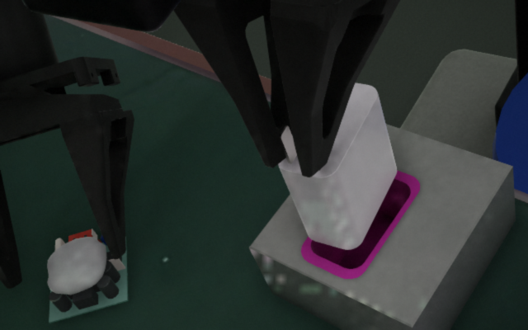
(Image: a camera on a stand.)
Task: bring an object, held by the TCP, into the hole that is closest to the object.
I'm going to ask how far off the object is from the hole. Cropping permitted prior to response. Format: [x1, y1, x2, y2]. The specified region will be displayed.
[260, 110, 460, 310]
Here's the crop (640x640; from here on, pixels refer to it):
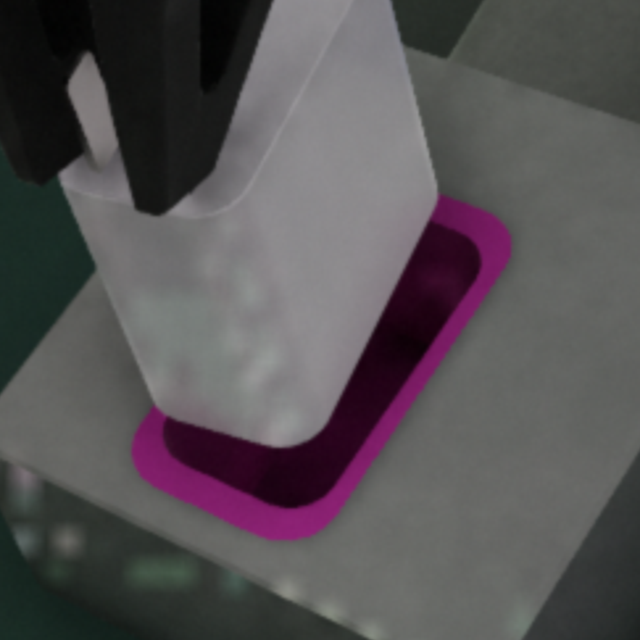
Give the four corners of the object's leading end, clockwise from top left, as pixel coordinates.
x=283, y=138, x=452, y=174, x=310, y=459, x=135, y=409
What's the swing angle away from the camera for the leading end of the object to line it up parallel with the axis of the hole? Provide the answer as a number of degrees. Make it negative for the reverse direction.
1
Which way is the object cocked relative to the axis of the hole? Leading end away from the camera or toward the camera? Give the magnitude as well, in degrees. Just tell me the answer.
Toward, 1°
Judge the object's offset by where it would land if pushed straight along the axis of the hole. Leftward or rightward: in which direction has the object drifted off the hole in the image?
Leftward
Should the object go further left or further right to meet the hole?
right
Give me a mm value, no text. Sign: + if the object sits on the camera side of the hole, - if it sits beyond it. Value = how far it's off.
-5
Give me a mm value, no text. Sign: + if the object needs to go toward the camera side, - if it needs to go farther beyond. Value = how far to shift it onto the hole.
5
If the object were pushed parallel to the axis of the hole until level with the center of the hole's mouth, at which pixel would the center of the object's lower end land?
x=305, y=319
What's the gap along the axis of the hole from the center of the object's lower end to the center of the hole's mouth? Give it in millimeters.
7 mm
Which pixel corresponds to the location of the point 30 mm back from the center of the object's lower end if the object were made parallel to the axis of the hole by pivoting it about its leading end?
x=255, y=156
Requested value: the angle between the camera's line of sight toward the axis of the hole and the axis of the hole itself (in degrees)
37°
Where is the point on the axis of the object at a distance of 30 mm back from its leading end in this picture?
x=251, y=156
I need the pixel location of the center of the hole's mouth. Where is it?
x=322, y=345
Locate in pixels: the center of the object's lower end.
x=296, y=290
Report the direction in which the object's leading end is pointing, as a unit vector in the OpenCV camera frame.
[0.28, 0.63, 0.73]
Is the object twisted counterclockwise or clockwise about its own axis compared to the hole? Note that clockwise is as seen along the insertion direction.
Counterclockwise
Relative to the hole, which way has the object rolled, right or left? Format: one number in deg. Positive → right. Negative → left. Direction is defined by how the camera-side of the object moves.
8
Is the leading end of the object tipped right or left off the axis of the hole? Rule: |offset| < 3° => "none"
none
